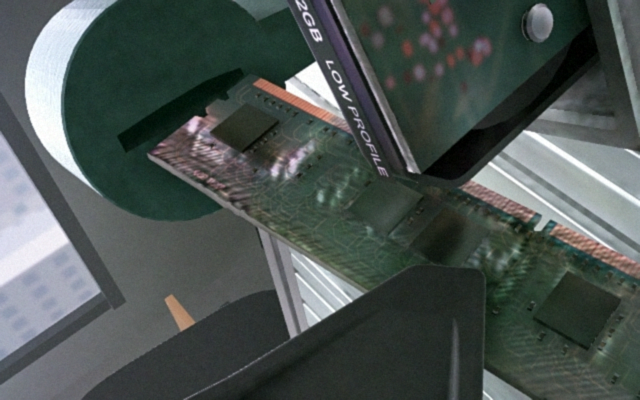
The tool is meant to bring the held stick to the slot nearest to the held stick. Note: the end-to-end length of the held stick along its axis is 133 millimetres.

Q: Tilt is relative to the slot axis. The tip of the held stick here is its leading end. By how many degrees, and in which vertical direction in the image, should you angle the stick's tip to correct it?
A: 10° down

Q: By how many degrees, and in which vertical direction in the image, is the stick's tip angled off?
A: 10° up

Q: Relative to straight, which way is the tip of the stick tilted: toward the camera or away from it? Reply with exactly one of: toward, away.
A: toward

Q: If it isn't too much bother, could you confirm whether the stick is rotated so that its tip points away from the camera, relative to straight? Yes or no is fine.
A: No
